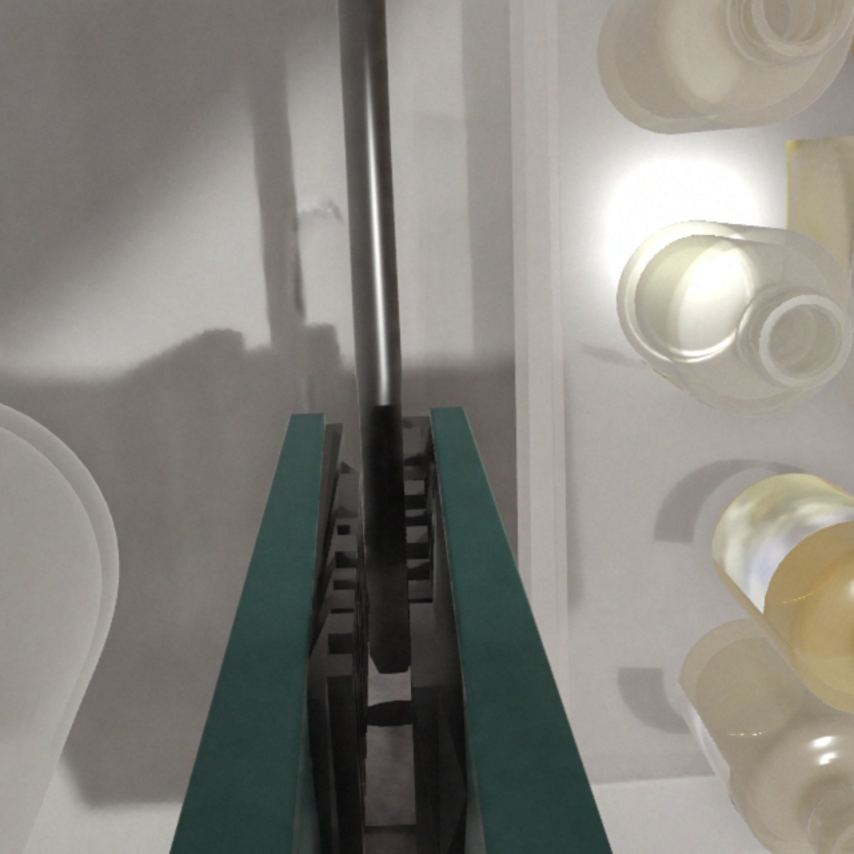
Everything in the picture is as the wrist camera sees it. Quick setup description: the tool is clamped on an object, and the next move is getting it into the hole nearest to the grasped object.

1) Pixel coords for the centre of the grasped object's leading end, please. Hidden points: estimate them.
(393, 672)
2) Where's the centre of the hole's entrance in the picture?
(396, 713)
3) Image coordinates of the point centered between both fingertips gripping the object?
(381, 503)
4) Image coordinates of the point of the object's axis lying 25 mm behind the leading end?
(384, 492)
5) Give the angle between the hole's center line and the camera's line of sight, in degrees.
60
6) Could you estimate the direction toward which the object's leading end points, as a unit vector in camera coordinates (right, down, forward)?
[0.03, 0.96, 0.27]
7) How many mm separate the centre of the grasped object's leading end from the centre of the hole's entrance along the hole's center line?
2.4 mm
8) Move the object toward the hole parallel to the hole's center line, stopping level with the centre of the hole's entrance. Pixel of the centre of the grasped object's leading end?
(393, 688)
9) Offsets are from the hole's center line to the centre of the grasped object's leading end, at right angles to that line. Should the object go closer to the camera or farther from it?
Closer
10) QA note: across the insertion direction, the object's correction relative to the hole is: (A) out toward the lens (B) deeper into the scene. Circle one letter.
A
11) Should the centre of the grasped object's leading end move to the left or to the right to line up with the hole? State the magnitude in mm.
0.2 mm right
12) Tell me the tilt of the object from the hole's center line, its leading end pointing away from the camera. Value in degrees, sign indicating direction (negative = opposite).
1
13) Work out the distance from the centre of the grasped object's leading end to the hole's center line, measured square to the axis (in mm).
6.3
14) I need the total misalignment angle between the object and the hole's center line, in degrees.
1
